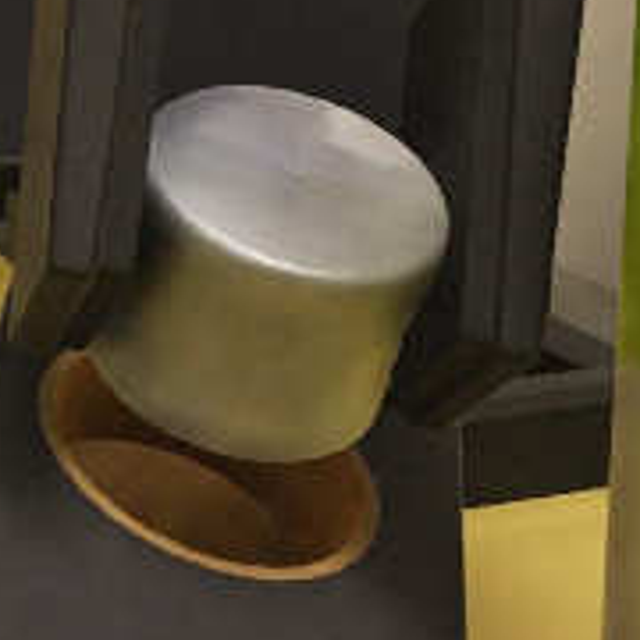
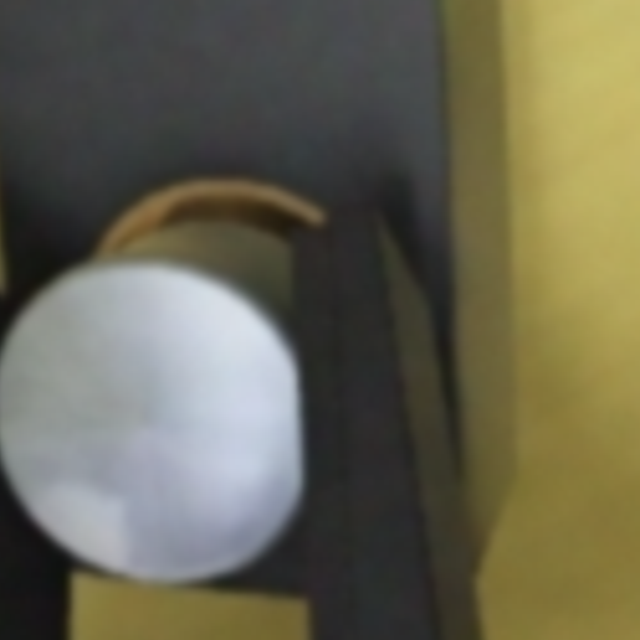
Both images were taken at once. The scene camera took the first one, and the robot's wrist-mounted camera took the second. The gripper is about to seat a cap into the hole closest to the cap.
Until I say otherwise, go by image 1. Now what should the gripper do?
Tilt the cap's rear end 4° right and 6° farther from the camera, pivoting on its leading end. Shift the cap 0.002 m right and 0.002 m farther from the camera. Then push it straight in.
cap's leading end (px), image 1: [229, 362]
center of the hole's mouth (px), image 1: [210, 448]
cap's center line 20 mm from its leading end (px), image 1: [290, 194]
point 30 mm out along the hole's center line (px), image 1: [330, 200]
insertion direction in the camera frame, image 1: [-0.32, 0.80, 0.50]
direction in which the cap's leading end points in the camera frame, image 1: [-0.22, 0.78, 0.58]
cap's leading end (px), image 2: [216, 365]
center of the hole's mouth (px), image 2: [233, 345]
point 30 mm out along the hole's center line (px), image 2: [117, 451]
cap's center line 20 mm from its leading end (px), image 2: [154, 420]
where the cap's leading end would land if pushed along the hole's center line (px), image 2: [253, 330]
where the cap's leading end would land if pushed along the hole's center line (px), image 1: [187, 450]

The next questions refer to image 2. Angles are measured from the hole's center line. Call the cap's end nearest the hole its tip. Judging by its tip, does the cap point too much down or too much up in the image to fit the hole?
down

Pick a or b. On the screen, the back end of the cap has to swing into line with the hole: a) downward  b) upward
a
